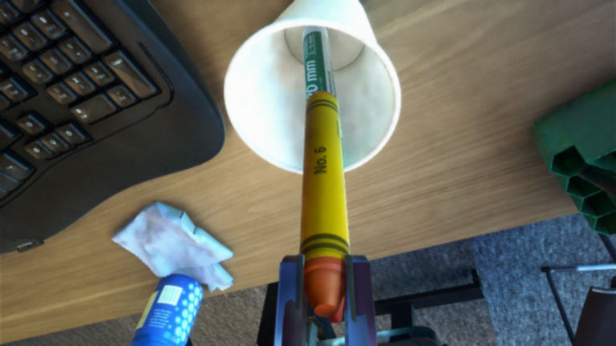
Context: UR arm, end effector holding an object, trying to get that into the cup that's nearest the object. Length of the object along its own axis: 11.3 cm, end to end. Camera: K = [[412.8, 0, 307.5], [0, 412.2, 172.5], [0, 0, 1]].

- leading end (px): [322, 104]
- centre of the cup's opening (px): [311, 107]
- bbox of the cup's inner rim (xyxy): [231, 25, 394, 171]
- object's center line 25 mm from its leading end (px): [322, 133]
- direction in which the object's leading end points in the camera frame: [0.02, -0.63, 0.77]
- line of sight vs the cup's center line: 30.8°
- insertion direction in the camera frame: [0.11, -0.63, 0.77]
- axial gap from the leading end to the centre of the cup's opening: 3 mm
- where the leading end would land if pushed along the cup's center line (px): [322, 102]

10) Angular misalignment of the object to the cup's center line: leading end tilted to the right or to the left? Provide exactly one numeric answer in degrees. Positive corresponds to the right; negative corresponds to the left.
-5.4

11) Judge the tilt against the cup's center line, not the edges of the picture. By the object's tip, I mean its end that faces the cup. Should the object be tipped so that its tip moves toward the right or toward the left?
Its tip should move toward the right.

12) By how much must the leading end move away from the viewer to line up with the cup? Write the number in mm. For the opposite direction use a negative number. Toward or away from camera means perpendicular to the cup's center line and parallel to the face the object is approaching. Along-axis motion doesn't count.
4

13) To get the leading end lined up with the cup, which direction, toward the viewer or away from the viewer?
away
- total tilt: 5.5°
